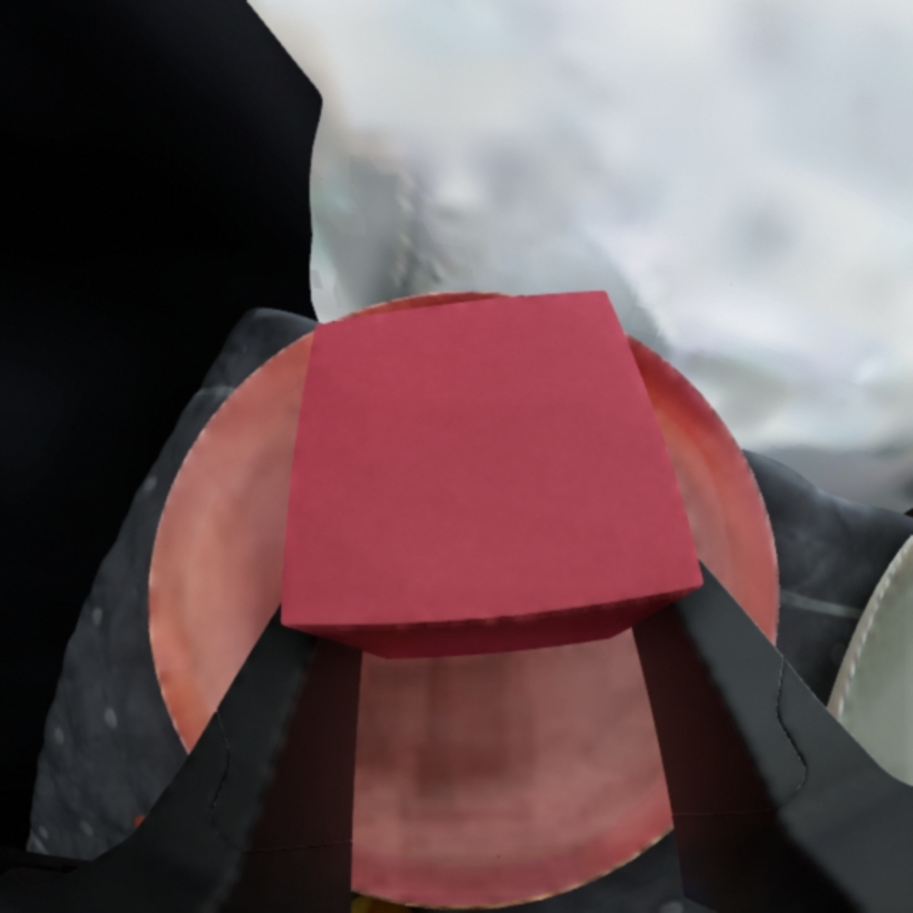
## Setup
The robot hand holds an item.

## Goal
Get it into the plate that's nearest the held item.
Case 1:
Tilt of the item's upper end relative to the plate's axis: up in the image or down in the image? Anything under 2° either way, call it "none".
up
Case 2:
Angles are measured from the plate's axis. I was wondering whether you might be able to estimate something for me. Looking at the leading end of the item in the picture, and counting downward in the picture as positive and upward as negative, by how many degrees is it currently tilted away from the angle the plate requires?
+4°
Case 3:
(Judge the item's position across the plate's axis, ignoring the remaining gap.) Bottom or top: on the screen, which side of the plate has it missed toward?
top
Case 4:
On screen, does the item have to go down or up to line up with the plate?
Down
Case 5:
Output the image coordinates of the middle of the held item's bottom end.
(489, 546)
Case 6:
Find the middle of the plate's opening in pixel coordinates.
(434, 564)
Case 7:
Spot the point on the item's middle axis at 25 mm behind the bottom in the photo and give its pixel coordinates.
(483, 504)
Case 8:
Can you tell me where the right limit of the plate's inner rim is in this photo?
(770, 539)
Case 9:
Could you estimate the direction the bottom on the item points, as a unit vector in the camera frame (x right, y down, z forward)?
[0.11, 0.49, 0.87]
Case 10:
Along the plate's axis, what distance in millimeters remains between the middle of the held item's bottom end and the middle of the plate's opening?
Can't tell exactly from nearly end-on: about 7 to 20 mm. A look from the side would settle it.
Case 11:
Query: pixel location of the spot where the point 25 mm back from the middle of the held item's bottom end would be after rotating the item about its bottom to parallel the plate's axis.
(483, 514)
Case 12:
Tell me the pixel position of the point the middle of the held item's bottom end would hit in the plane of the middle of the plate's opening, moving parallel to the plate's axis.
(491, 558)
